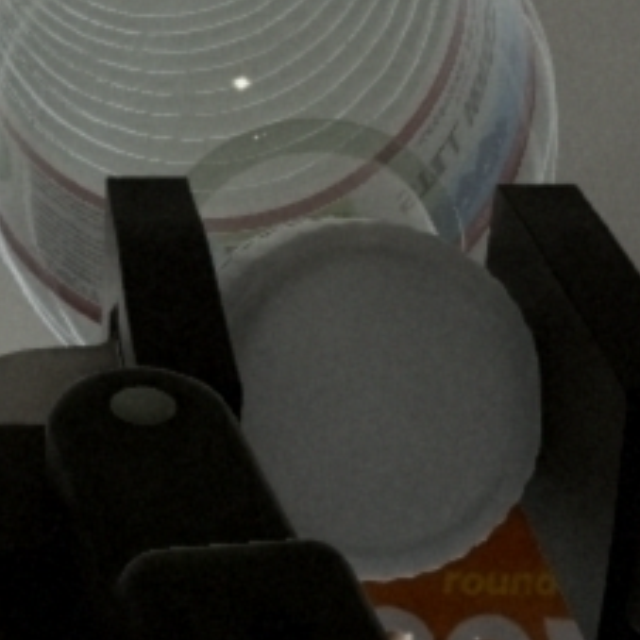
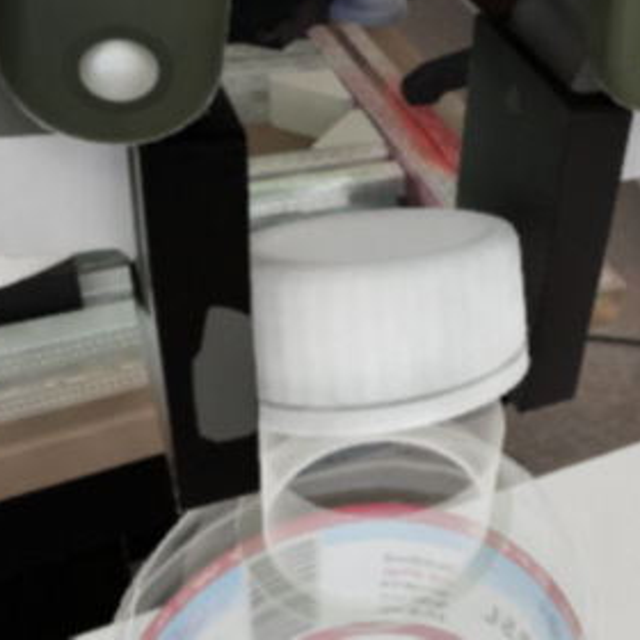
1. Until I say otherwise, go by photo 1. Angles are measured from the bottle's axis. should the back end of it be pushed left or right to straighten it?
left
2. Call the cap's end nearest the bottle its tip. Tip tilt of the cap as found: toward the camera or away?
As found, the tip is tilted 23.5° away from the camera.
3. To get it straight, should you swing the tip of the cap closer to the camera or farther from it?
closer
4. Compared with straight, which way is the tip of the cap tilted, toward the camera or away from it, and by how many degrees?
Away from the camera, 23.5°
